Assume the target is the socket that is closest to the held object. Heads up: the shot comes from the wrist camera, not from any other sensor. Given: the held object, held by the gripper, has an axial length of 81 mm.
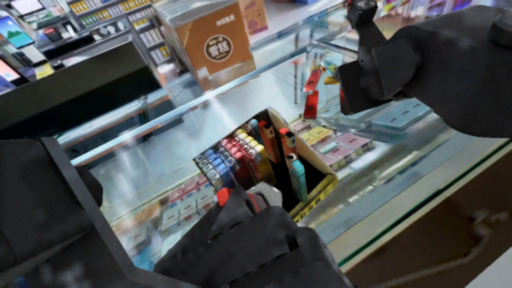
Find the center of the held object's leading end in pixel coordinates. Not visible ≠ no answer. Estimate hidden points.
(262, 206)
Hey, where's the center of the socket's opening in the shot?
(262, 205)
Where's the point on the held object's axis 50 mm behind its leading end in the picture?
(242, 205)
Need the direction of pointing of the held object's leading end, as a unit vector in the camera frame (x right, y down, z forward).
[0.35, 0.30, 0.89]
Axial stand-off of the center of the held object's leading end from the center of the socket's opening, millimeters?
Hard to tell from nearly end-on: roughly 0 to 15 mm. A look from the side would settle it.
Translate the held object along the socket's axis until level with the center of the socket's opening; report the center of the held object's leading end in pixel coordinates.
(262, 205)
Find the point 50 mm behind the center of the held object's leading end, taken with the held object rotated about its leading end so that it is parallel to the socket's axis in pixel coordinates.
(259, 216)
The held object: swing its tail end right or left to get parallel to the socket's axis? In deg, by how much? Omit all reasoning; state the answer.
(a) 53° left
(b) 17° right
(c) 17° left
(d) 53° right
b
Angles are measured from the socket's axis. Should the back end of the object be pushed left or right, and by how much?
Right, 17°
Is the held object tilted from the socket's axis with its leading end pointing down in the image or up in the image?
down
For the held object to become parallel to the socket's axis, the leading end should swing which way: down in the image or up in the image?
up
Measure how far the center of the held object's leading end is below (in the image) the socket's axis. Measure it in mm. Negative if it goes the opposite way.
0.2
